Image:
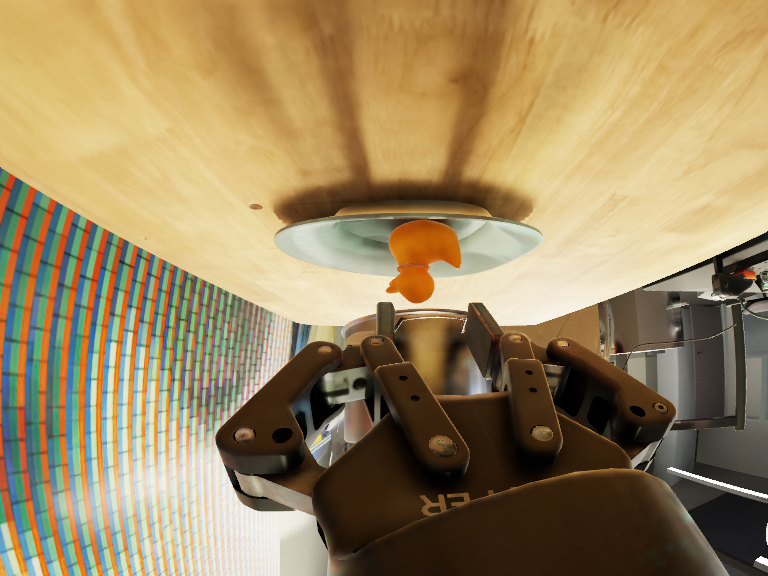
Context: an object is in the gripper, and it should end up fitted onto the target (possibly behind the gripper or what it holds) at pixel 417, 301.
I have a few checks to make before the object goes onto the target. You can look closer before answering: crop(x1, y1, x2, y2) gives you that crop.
crop(310, 210, 560, 460)
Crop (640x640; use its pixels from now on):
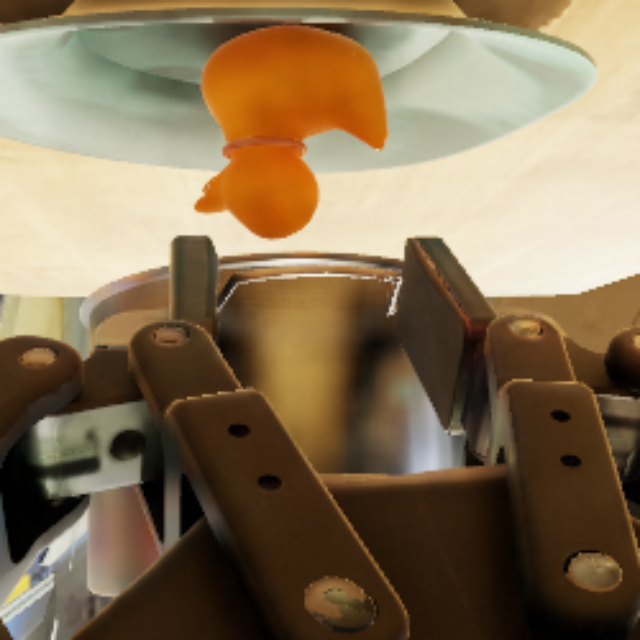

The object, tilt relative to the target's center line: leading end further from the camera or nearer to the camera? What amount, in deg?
further, 10°

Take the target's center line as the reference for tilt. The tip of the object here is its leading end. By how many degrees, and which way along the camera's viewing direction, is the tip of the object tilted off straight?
10° away from the camera

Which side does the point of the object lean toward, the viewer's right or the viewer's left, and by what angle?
The viewer's left, 2°

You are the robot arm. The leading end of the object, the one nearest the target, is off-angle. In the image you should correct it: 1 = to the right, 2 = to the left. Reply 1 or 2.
1

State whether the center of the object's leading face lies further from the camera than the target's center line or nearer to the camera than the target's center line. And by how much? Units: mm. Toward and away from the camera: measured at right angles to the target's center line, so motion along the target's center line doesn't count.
Hard to tell from this view: somewhere between 6 mm nearer and 10 mm further. I'd look again from closer, or from another side.
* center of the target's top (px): (273, 234)
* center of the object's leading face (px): (273, 312)
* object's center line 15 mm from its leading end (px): (275, 371)
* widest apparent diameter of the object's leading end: 386 px
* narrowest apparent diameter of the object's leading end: 104 px
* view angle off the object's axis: 75°
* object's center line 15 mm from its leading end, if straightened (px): (273, 372)
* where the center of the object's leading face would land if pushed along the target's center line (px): (272, 233)
